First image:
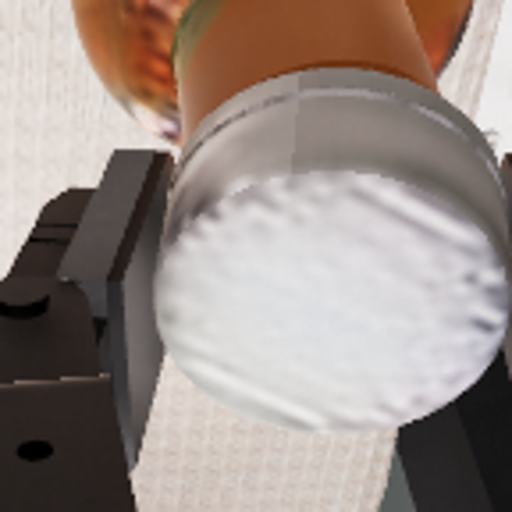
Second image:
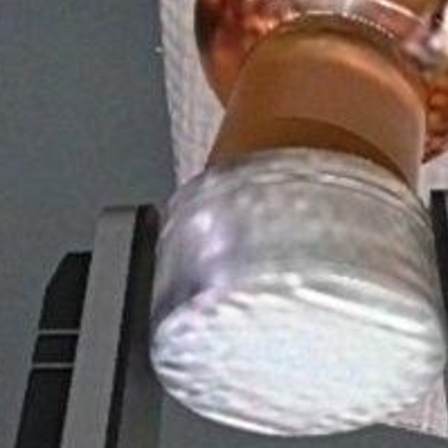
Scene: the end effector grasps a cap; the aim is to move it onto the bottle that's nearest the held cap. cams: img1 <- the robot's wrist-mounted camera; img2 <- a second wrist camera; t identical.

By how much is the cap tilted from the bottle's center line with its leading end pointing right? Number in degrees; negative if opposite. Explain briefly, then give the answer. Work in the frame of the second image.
Leading end at (296, 239)
10 mm back along its center line: (295, 302)
If it were straight, that would be at (280, 297)
The difference has a component of 16.0 px right
At about 7.23 px/mm, that's 16.0 / 7.23 = 2.2 mm
Its tail end leans asin(2.2 / 10) = 13° that way, so its leading end points left
=> -13

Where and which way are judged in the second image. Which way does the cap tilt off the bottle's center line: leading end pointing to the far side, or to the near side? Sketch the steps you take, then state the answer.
Leading end at (296, 239)
10 mm back along its center line: (295, 302)
If it were straight, that would be at (280, 297)
The difference has a component of 1.9 px to the far side
At about 4.58 px/mm, that's 1.9 / 4.58 = 0.4 mm
Its tail end leans asin(0.4 / 10) = 2° that way, so its leading end points to the near side
=> Near side
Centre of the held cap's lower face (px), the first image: (337, 212)
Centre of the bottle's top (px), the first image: (325, 171)
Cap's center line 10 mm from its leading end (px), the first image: (337, 264)
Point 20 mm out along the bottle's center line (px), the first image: (359, 283)
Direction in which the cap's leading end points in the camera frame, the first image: [0.01, -0.43, 0.90]
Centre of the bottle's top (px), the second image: (307, 200)
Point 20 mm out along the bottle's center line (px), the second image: (276, 311)
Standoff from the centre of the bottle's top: 7.7 mm
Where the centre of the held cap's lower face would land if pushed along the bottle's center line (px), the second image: (307, 200)
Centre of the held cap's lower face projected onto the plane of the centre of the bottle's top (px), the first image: (325, 171)

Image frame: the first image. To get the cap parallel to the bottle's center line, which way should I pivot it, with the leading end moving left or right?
Left

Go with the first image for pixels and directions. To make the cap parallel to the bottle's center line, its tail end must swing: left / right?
Right
